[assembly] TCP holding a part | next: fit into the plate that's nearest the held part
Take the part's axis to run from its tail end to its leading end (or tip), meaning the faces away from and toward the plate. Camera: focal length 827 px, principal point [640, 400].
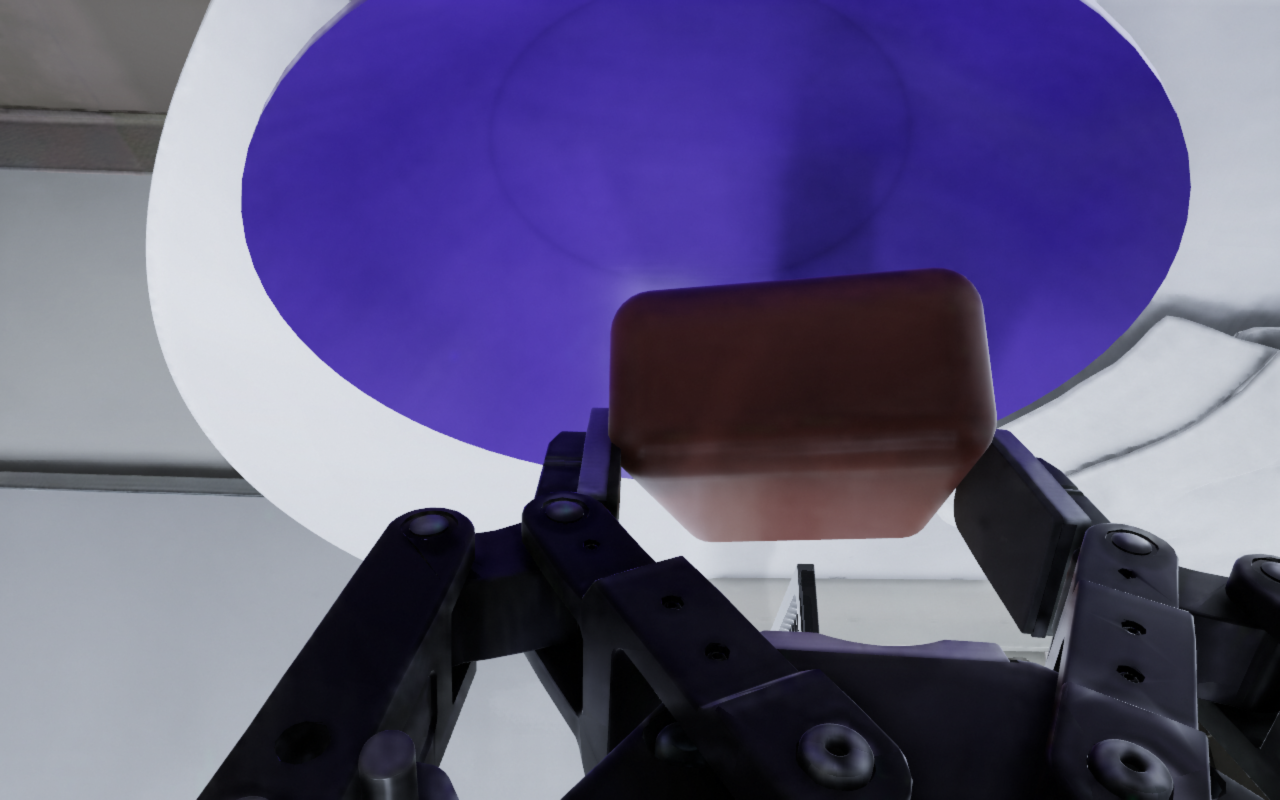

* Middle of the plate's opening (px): [696, 317]
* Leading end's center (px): [793, 361]
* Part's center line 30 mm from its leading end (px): [800, 491]
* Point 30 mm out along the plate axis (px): [696, 431]
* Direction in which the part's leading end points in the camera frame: [0.00, -0.95, 0.30]
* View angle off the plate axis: 57°
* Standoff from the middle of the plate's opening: 12.4 mm
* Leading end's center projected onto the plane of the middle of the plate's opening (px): [790, 315]
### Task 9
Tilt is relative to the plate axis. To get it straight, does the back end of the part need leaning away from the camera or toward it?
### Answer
Toward the camera
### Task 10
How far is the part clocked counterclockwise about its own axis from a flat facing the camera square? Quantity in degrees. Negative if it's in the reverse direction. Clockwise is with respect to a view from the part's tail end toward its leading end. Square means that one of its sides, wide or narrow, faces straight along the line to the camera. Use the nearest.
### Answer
1
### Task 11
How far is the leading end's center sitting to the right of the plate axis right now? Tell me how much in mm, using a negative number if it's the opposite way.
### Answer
22.1
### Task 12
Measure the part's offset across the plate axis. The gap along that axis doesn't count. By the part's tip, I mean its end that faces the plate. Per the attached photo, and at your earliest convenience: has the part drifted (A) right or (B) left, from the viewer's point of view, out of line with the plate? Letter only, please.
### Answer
A
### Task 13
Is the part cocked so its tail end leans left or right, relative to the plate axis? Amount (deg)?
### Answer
0°
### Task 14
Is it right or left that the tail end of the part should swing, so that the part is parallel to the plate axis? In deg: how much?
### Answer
0°
